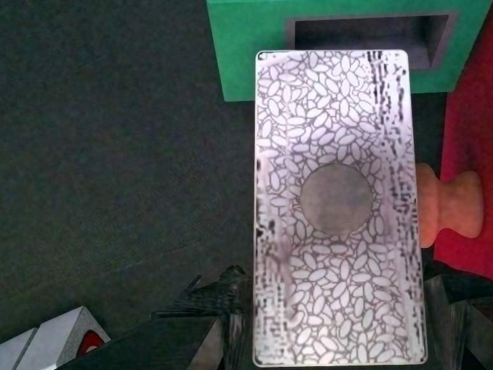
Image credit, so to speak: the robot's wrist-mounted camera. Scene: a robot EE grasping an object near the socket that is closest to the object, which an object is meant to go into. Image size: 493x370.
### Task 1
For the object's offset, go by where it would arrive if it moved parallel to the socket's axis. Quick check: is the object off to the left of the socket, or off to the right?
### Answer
It's off to the left.
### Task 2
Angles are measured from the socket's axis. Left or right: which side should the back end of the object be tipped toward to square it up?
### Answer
Right
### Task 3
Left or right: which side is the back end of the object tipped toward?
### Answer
Left
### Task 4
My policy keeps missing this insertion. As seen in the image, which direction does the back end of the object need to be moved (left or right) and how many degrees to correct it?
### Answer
Right, 4 degrees
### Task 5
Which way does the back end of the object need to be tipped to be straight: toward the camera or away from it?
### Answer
The back end needs to be tipped toward the camera.
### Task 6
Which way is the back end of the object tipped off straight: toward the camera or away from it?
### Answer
The back end is tipped away from the camera.
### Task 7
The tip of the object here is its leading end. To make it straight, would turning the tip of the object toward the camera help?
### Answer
No
